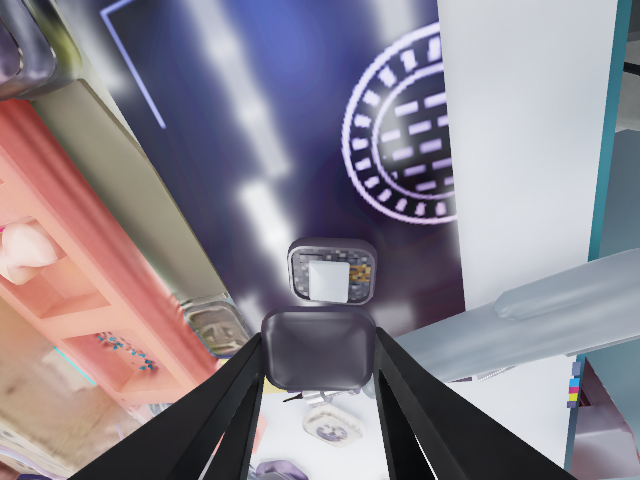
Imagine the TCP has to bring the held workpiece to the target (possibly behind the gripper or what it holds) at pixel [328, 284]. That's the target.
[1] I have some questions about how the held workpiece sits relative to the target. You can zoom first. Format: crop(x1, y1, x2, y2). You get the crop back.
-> crop(230, 240, 410, 420)
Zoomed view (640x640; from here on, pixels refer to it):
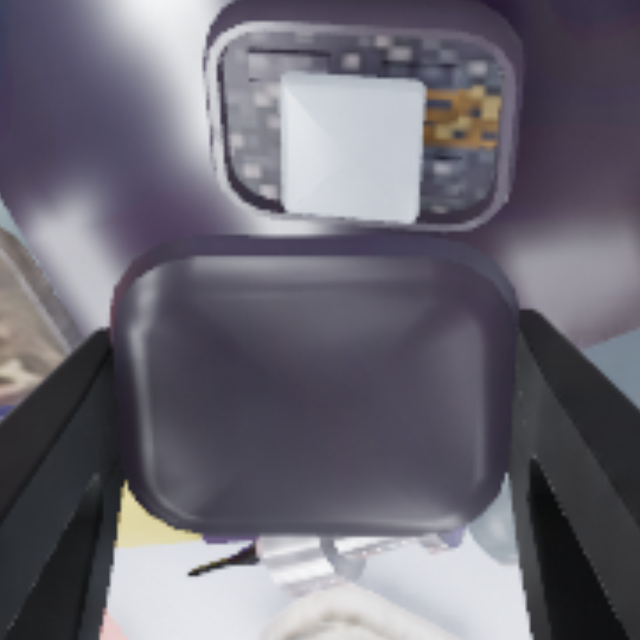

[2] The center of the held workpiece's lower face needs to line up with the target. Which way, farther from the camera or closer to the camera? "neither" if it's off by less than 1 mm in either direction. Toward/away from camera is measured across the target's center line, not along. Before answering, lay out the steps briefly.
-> Leading end at [314, 382], target at [349, 157]
Gap along the axis ≈ 38.7 mm
Pushed straight on, it lands at [350, 154]
Its miss has a component of 2.5 px closer to the camera
Scale that way ≈ 5.55 px/mm
Offset = 2.5 / 5.55 = 0.5 mm
So: neither

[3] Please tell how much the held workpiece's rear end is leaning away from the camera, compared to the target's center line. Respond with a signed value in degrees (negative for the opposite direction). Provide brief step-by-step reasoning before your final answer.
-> If it were straight, the held workpiece would be seen about 52° from end-on
It's seen about 37° from end-on
Its rear end leans 52 - 37 = 15° closer to the camera, so its leading end points farther from the camera
So: -15

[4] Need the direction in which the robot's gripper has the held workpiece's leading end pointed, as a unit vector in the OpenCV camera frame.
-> [0.01, -0.27, 0.96]

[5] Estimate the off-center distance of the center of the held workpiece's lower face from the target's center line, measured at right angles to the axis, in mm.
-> 0.4 mm
